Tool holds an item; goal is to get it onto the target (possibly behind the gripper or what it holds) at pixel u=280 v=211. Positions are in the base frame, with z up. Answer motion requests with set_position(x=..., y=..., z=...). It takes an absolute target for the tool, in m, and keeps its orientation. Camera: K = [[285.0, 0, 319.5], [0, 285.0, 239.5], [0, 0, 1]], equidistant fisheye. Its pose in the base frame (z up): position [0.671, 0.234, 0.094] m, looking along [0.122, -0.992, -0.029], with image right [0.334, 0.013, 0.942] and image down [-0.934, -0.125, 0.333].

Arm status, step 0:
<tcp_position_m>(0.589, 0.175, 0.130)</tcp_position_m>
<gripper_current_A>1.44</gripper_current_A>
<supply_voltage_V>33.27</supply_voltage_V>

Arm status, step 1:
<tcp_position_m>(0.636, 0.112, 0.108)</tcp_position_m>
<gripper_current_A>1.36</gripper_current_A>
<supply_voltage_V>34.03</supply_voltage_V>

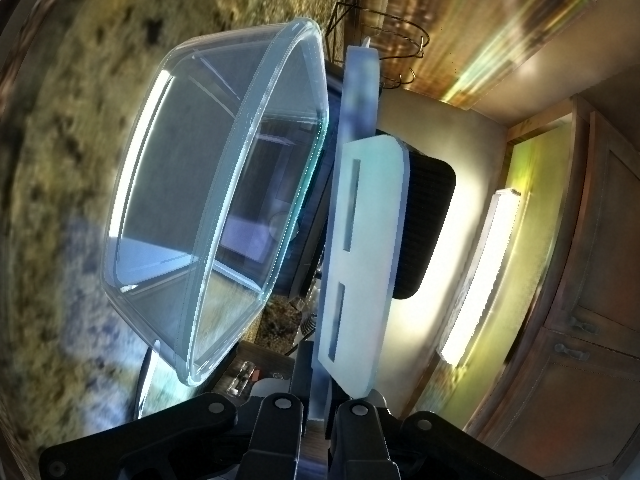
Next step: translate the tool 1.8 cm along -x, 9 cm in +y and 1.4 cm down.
set_position(x=0.618, y=0.202, z=0.094)
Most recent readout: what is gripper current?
1.36 A
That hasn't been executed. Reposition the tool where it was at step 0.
set_position(x=0.589, y=0.175, z=0.130)
